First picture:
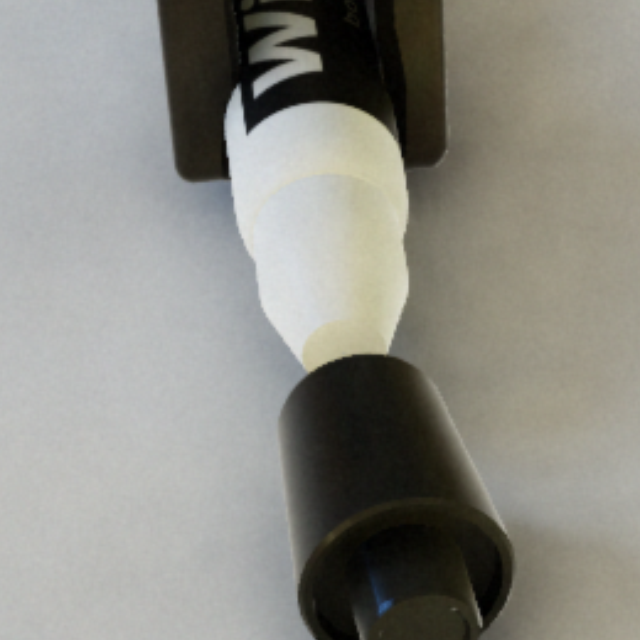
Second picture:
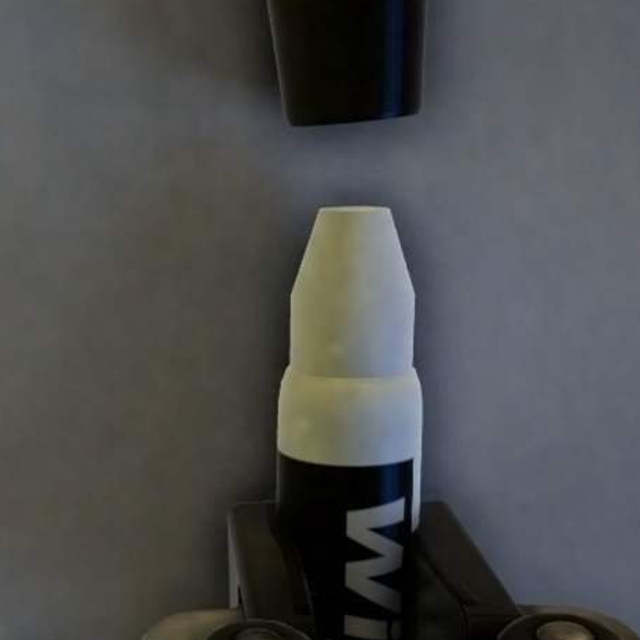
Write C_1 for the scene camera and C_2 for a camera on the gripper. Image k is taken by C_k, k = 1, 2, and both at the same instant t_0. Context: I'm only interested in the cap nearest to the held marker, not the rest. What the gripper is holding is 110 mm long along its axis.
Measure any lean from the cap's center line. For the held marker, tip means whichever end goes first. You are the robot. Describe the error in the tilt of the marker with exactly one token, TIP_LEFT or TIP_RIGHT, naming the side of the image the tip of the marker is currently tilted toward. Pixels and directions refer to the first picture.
TIP_LEFT

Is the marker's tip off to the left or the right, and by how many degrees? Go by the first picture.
The left, 5°

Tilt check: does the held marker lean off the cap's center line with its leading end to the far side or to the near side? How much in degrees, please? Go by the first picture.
Far side, 1 degree

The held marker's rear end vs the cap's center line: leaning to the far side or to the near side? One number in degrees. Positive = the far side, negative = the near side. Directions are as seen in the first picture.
-1

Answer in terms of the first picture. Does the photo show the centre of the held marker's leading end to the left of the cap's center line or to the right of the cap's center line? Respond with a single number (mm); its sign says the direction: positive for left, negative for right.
0

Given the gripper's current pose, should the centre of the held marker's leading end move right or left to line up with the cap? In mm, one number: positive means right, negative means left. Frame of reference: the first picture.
0
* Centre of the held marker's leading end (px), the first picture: (344, 353)
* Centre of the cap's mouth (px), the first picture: (359, 421)
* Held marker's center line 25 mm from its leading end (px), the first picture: (320, 194)
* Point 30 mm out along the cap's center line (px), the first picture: (305, 236)
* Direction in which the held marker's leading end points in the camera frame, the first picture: [0.11, 0.67, -0.73]
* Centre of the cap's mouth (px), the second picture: (353, 116)
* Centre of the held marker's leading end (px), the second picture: (354, 208)
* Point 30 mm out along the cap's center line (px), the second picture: (365, 372)
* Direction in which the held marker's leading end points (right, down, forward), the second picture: [-0.02, -0.97, -0.26]
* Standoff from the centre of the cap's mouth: 10 mm
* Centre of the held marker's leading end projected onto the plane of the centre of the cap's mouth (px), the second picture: (349, 116)
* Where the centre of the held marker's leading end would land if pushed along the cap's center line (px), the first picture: (363, 420)

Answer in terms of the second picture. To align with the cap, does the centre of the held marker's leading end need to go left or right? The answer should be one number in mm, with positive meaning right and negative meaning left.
0
